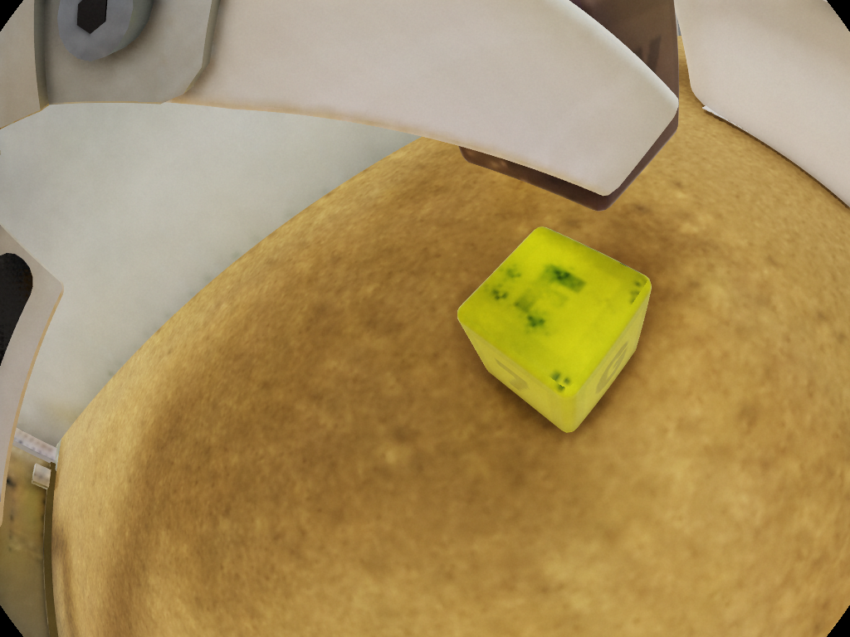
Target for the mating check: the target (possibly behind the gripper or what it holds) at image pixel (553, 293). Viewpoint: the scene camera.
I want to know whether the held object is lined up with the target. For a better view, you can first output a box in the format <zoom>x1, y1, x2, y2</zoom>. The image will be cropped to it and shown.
<zoom>370, 60, 780, 470</zoom>
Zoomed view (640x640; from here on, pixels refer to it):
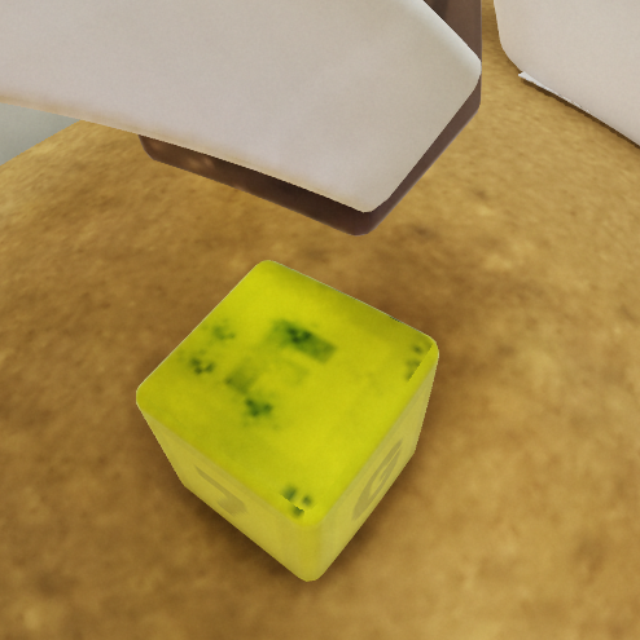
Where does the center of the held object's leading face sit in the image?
[318, 131]
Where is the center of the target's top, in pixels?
[286, 363]
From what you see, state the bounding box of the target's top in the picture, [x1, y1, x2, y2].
[129, 252, 442, 521]
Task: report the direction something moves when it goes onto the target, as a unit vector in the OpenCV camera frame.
[0.38, 0.52, 0.77]
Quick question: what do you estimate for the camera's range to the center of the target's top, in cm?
8.4 cm
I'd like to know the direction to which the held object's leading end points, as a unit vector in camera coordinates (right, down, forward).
[0.37, 0.52, 0.77]
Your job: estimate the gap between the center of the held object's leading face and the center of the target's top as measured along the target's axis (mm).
26.0 mm
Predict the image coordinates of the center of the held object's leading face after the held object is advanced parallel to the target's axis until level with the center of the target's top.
[332, 262]
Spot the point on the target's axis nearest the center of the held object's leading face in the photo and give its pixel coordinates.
[262, 232]
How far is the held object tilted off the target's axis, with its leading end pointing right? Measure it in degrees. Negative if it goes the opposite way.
0
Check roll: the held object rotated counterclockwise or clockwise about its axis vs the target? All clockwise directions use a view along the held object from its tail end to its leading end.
Clockwise
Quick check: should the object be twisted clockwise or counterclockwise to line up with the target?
counterclockwise
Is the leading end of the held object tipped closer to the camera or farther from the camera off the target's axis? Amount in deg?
0°
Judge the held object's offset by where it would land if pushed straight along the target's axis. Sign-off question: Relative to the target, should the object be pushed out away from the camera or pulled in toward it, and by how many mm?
In toward the camera, 20.5 mm
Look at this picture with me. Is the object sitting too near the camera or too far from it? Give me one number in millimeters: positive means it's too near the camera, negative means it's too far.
-20.5 mm
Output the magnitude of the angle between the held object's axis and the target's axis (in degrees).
0°
